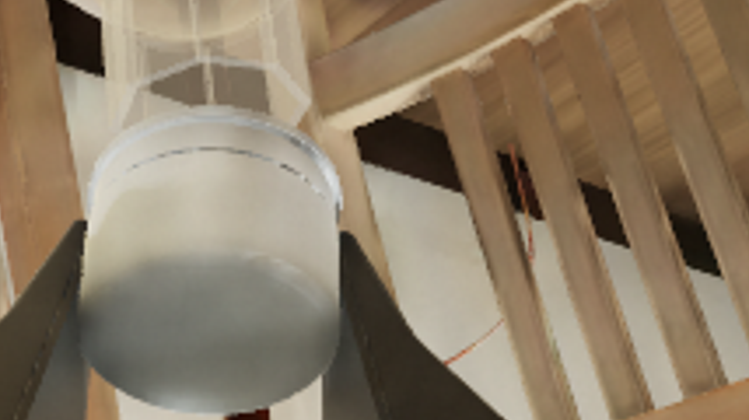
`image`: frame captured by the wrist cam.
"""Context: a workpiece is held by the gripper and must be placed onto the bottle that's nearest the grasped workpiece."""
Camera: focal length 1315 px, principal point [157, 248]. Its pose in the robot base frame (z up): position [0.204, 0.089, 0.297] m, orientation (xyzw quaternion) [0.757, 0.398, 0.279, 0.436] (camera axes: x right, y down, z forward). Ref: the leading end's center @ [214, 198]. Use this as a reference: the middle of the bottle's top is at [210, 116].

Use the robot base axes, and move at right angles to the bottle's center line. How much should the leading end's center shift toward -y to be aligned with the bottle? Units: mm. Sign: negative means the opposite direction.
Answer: -2.0
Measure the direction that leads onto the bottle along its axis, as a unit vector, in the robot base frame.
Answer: [0.00, 0.00, -1.00]
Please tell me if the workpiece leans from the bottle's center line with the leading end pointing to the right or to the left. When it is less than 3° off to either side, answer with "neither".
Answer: right
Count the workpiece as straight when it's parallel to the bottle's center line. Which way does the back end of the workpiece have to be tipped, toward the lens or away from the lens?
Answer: Away from the lens
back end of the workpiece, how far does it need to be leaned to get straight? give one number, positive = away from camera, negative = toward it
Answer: +15°
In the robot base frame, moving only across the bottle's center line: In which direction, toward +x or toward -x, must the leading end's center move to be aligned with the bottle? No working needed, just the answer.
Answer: -x
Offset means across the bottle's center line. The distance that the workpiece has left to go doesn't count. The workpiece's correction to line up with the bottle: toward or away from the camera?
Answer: Toward
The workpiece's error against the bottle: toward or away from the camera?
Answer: Away
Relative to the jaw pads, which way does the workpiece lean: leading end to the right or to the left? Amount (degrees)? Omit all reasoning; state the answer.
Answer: 0°
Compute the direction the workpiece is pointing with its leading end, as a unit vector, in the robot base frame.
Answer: [0.28, -0.02, -0.96]
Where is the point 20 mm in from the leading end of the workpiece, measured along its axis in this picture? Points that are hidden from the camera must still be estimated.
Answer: [209, 320]
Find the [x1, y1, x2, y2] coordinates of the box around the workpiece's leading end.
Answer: [89, 103, 341, 280]
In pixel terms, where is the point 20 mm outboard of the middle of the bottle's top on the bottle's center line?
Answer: [225, 254]
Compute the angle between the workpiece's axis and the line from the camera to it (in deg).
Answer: 46°
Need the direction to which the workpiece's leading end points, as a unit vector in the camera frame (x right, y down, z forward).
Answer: [0.05, -0.74, 0.67]
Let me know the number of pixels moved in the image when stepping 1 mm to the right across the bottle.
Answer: 7.8
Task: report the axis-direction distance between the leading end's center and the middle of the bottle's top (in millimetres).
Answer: 10.3 mm
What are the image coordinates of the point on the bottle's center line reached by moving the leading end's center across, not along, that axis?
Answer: [217, 185]
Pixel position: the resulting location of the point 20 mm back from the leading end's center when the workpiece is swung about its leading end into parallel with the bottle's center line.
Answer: [229, 342]
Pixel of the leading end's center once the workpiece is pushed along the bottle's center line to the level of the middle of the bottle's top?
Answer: [206, 130]
